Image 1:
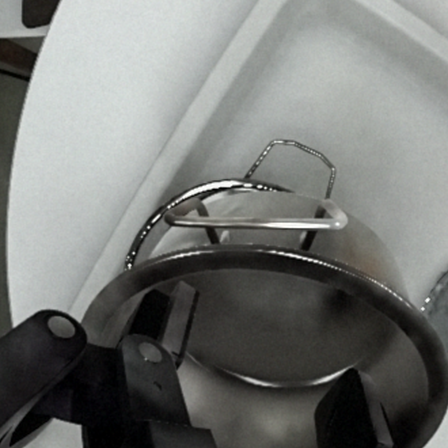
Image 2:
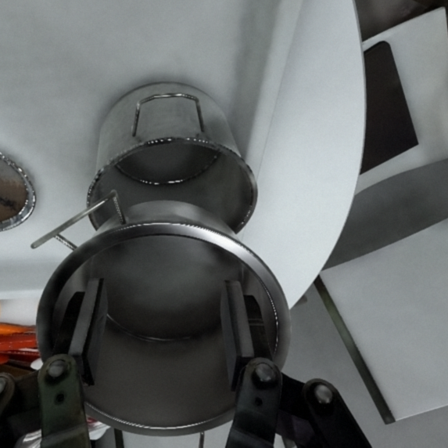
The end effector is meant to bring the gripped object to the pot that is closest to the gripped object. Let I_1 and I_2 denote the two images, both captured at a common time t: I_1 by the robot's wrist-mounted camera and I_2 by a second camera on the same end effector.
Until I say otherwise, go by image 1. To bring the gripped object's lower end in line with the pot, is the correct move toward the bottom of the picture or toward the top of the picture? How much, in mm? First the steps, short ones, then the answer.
Leading end at [275, 302], pot at [237, 299]
Gap along the axis ≈ 33.8 mm
Pushed straight in, it lands at [271, 279]
Its miss has a component of 19.8 px toward the top of the picture
Scale that way ≈ 2.42 px/mm
Offset = 19.8 / 2.42 = 8.2 mm
So: down, 8.2 mm

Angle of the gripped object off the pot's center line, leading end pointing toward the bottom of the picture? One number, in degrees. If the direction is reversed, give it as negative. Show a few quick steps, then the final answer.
Leading end at [275, 302]
50 mm back along its center line: [254, 422]
If it were straight, that would be at [284, 358]
The difference has a component of 71.7 px toward the bottom of the picture
At about 3.59 px/mm, that's 71.7 / 3.59 = 20.0 mm
Its rear end leans asin(20.0 / 50) = 24° that way, so its leading end points toward the top of the picture
So: -24

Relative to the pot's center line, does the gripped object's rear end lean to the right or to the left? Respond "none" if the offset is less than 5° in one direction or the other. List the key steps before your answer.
Leading end at [275, 302]
50 mm back along its center line: [254, 422]
If it were straight, that would be at [284, 358]
The difference has a component of 29.1 px to the left
At about 4.12 px/mm, that's 29.1 / 4.12 = 7.1 mm
Its rear end leans asin(7.1 / 50) = 8° that way, so its leading end points to the right
So: left
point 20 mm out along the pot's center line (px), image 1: [235, 313]
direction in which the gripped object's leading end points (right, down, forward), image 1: [0.13, -0.42, 0.90]
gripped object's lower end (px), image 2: [165, 275]
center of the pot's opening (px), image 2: [174, 208]
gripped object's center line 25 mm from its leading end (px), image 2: [164, 307]
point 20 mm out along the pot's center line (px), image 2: [177, 236]
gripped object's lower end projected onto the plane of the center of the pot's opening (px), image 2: [161, 225]

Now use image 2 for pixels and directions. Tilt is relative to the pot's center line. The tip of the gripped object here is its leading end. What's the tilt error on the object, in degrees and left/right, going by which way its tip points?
3° right

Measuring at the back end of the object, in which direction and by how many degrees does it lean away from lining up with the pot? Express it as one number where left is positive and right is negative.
+3°

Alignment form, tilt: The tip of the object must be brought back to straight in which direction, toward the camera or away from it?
The tip must be brought back 25° toward the camera.
